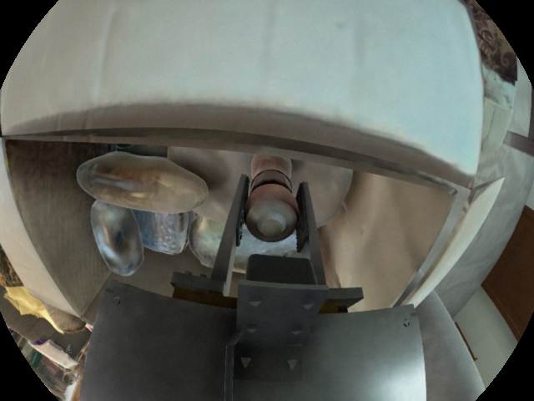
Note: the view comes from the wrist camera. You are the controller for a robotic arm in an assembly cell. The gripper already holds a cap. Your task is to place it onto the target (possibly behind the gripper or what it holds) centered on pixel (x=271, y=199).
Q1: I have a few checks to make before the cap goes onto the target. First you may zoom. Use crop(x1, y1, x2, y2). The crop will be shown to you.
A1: crop(230, 160, 330, 260)
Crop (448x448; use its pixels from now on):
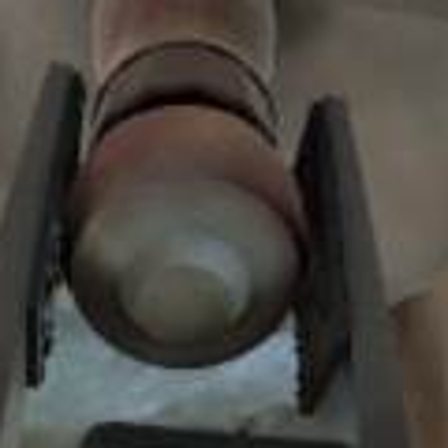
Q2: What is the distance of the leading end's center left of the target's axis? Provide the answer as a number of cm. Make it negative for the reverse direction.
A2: -0.02
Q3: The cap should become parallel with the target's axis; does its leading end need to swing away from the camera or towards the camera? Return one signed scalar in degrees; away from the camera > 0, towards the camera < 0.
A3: +1
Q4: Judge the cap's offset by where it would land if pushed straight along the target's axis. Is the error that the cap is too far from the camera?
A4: Yes
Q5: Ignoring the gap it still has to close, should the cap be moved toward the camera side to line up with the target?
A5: Yes
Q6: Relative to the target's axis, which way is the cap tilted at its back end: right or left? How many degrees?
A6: 1 degree right
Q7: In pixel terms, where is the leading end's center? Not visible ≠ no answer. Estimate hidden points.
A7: (184, 206)
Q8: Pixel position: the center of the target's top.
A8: (182, 174)
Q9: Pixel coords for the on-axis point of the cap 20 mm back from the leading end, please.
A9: (185, 268)
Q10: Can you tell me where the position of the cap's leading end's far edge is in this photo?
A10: (183, 298)
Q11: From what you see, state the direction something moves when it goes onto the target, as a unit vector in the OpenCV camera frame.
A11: [0.02, -0.44, 0.90]
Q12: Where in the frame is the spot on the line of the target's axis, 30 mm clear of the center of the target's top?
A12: (182, 264)
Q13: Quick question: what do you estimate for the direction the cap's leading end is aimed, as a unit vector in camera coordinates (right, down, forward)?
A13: [0.01, -0.46, 0.89]
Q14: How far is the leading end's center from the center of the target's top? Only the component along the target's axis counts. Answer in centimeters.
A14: 0.23 cm
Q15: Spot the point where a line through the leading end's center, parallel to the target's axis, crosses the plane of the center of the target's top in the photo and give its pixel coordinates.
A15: (184, 200)
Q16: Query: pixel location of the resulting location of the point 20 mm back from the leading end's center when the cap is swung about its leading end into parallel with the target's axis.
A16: (183, 266)
